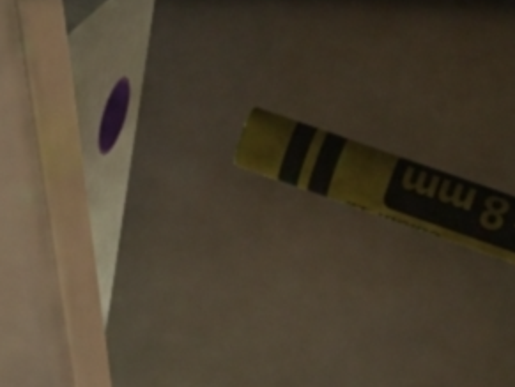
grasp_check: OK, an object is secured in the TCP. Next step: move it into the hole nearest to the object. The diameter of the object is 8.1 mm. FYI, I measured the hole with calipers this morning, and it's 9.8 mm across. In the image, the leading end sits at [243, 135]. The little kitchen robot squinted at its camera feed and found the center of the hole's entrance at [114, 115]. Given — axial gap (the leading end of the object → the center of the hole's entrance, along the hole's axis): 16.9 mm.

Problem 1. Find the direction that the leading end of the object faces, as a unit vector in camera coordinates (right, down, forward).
[-0.92, -0.34, 0.19]

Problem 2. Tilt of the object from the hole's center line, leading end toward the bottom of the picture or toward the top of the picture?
up

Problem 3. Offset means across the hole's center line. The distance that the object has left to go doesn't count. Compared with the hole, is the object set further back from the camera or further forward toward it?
Further back

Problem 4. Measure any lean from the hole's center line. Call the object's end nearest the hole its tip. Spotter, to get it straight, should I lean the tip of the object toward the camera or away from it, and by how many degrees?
Away from the camera, 8°

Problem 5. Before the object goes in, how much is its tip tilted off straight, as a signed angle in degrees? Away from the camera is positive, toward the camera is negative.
-8°

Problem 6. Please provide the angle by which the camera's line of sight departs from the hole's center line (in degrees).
73

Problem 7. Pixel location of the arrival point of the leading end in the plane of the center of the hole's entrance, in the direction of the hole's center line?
[123, 100]

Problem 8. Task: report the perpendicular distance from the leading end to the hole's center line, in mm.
3
